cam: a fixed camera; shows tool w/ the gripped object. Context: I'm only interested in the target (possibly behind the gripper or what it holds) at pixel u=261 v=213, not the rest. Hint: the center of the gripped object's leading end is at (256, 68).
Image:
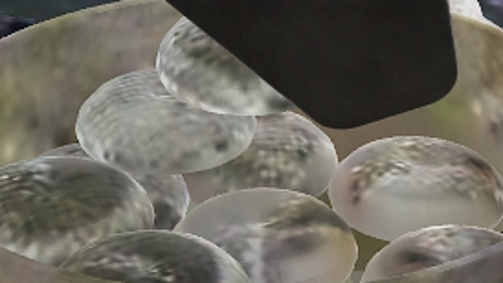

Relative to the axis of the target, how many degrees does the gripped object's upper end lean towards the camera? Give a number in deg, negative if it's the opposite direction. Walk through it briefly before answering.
If it were straight, the gripped object would be seen about 66° from end-on
It's seen about 62° from end-on
Its upper end leans 66 - 62 = 4° closer to the camera, so its bottom points farther from the camera
So: +4

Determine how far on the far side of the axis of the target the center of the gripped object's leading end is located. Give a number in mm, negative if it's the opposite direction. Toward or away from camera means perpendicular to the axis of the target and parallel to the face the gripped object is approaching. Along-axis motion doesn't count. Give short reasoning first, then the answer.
Bottom at (256, 68), target at (261, 213)
Gap along the axis ≈ 11.1 mm
Pushed straight on, it lands at (259, 191)
Its miss has a component of 22.8 px farther from the camera
Scale that way ≈ 5.82 px/mm
Offset = 22.8 / 5.82 = 3.9 mm
So: +3.9

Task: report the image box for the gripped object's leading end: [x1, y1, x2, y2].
[157, 23, 354, 117]

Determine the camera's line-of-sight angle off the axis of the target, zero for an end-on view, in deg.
61°
